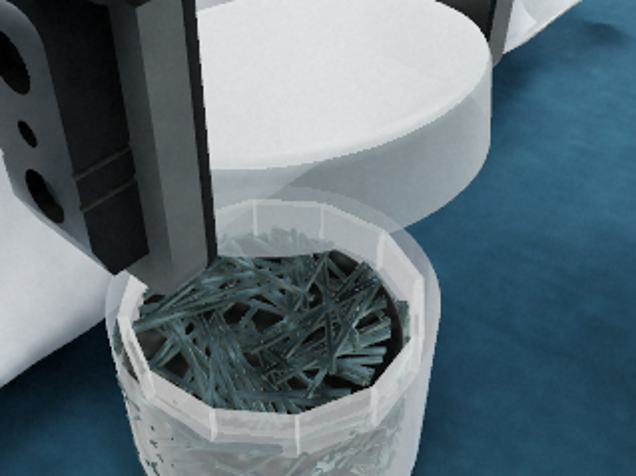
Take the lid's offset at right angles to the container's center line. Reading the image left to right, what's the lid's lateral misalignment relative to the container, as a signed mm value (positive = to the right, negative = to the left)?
+3.9 mm
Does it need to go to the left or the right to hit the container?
left
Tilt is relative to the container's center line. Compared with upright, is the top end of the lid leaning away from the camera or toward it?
away
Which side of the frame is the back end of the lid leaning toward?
Left
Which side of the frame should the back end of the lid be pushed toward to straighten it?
Right
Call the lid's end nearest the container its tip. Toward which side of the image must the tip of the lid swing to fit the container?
Left
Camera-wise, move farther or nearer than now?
Nearer
